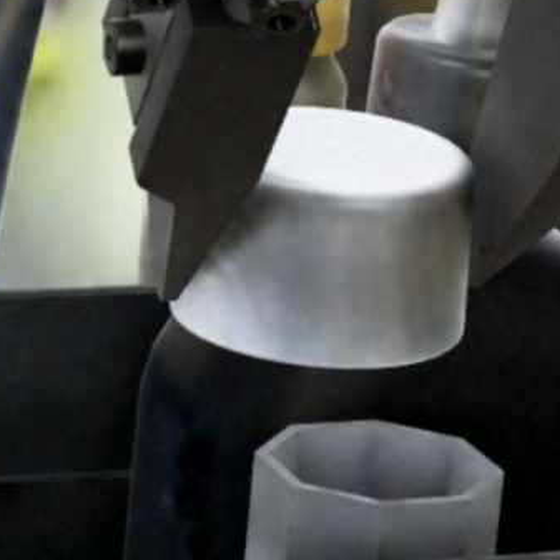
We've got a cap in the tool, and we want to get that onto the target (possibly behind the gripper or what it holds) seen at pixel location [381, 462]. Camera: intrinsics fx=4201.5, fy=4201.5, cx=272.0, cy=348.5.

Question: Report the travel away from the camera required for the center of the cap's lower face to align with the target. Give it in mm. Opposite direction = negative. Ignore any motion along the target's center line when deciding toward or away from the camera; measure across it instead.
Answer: 3.5
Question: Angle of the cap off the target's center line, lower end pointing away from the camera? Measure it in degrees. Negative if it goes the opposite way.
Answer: 1.8
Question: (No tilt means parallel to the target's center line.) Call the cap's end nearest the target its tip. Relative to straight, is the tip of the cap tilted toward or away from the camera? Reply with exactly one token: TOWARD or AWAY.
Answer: AWAY
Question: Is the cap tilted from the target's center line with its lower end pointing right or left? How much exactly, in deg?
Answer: Right, 0.4°
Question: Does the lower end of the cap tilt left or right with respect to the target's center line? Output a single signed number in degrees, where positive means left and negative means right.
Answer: -0.4
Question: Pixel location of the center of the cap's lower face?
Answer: (316, 317)
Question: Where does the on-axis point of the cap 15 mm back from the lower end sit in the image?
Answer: (328, 185)
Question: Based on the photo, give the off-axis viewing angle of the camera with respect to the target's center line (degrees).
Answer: 70.1°
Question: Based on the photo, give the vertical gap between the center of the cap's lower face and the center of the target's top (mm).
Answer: 17.1 mm
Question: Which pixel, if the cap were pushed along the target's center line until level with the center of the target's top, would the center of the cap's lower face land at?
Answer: (302, 465)
